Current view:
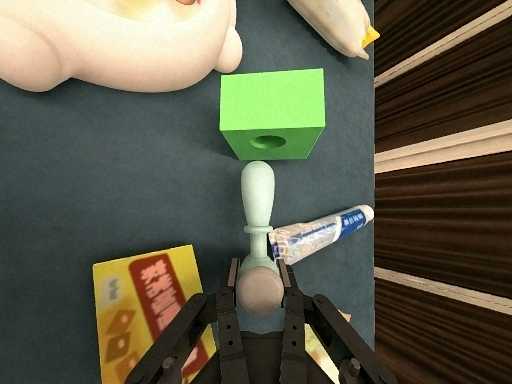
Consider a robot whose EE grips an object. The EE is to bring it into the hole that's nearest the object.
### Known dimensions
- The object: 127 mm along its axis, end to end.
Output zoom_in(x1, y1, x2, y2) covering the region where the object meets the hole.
zoom_in(160, 100, 360, 300)
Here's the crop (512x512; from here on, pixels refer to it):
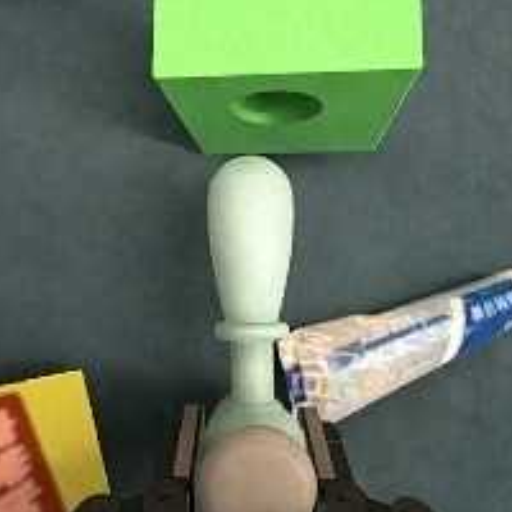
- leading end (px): [249, 156]
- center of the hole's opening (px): [276, 108]
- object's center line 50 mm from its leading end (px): [250, 287]
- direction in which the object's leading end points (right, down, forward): [-0.01, -0.99, 0.14]
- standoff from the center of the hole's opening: 13.9 mm
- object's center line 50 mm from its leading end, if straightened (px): [249, 287]
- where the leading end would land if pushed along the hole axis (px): [250, 121]

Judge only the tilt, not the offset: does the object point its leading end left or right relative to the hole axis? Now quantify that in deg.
left, 1°

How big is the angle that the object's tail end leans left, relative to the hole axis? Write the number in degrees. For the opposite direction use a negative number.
-1

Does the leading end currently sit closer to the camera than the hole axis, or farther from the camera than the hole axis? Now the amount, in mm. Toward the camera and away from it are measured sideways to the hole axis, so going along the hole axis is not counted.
Hard to tell from this view: probably between 6.0 mm farther and 17.0 mm farther. I'd look again from closer, or from another side.
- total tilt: 2°
